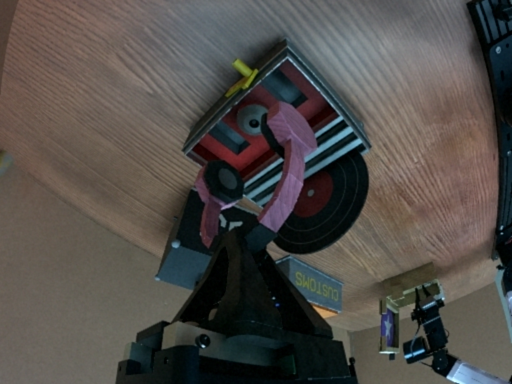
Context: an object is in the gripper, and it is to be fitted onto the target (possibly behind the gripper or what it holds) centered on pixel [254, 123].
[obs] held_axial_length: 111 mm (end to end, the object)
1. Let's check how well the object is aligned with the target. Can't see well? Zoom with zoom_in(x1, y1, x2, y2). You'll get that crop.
zoom_in(170, 80, 320, 230)
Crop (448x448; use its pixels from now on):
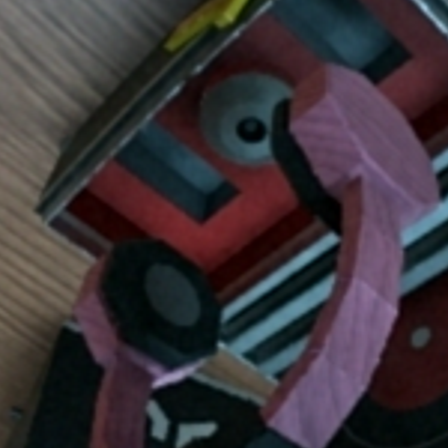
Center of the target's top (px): [251, 130]
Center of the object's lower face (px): [249, 196]
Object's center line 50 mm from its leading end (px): [233, 309]
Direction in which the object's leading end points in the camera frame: [0.08, -0.73, 0.68]
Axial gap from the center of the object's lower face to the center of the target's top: 32.2 mm
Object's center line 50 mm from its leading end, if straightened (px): [234, 308]
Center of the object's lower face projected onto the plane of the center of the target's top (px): [256, 141]
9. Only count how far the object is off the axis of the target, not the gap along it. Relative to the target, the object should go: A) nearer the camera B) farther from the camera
A
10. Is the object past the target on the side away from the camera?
Yes
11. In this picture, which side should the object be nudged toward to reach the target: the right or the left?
It should be nudged toward the left.
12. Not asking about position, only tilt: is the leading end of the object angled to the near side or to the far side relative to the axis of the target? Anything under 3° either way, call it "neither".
neither
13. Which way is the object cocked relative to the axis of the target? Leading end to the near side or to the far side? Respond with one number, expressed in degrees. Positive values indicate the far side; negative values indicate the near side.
0
